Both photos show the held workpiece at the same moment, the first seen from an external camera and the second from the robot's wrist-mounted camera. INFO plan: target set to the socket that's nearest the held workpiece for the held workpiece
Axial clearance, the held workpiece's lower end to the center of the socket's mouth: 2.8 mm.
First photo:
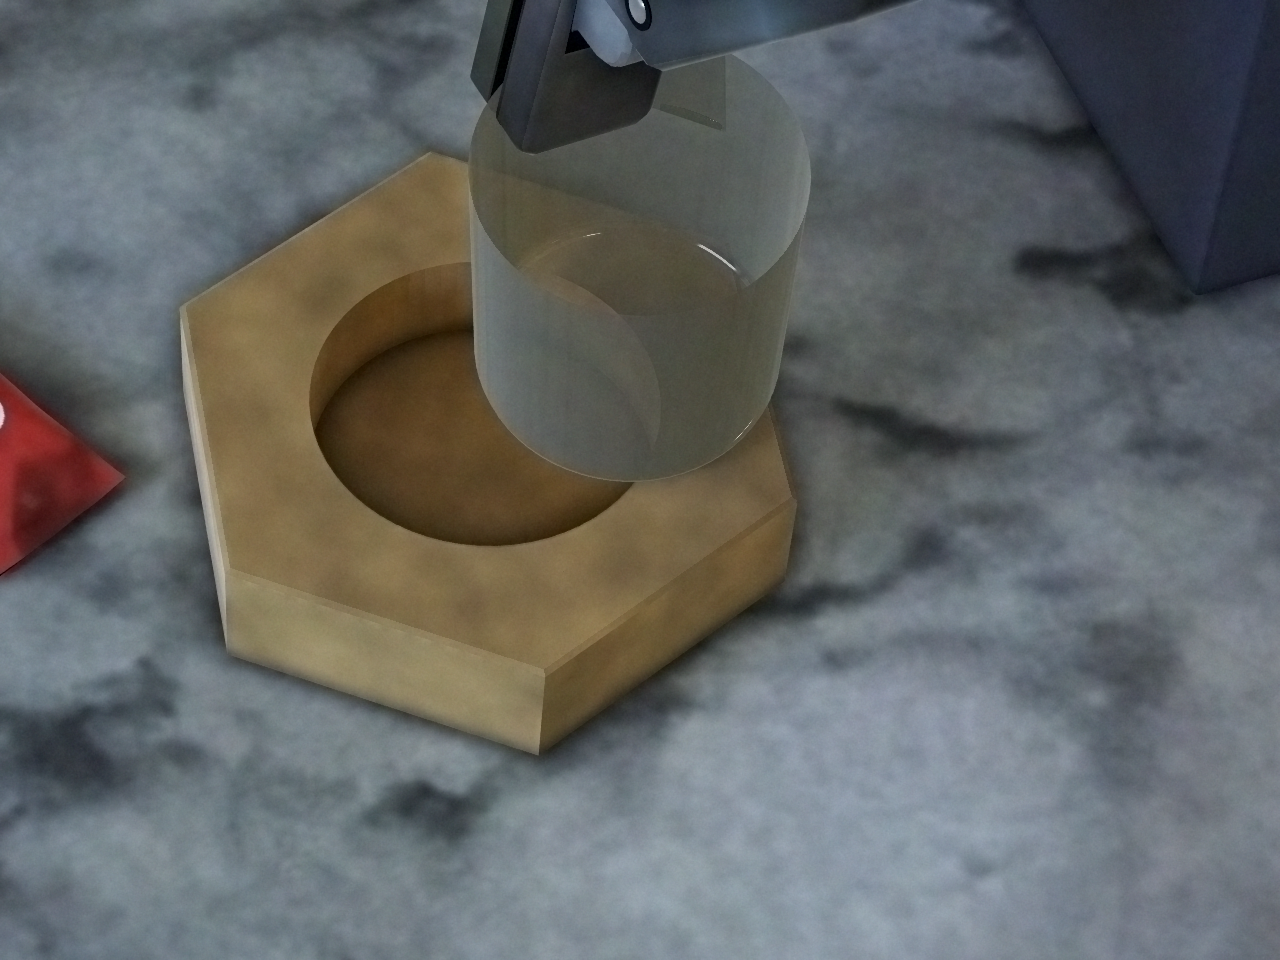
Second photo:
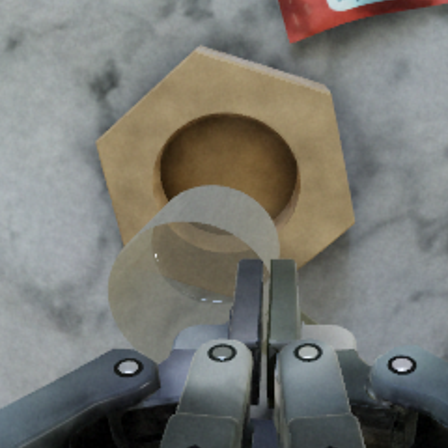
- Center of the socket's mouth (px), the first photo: (485,400)
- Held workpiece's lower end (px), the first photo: (627,354)
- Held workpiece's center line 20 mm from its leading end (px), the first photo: (632,280)
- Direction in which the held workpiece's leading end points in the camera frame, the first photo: [-0.04, 0.49, 0.87]
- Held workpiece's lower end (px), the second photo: (215,245)
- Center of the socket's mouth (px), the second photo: (225,185)
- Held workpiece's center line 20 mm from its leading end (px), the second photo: (206,265)
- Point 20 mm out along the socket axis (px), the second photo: (222,204)
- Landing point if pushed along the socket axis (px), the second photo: (215,241)
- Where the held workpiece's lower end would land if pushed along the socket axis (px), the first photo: (625,366)
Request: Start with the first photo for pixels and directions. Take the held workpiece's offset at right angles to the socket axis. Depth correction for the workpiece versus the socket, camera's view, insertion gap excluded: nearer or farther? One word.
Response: nearer
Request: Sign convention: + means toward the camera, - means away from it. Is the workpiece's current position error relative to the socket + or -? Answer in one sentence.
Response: The error is -.
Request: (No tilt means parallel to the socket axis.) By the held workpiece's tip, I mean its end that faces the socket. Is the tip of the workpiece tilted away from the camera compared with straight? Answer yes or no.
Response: yes
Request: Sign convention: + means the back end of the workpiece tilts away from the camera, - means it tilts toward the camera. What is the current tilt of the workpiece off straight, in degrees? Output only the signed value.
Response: -6
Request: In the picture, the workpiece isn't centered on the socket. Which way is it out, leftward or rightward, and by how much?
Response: Rightward, 19.6 mm
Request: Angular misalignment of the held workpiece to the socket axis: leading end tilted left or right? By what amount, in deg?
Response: 1° right
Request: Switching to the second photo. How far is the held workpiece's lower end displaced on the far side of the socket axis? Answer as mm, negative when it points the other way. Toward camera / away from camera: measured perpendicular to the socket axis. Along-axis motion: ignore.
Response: 21.2
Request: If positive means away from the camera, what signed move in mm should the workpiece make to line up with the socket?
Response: -21.2 mm
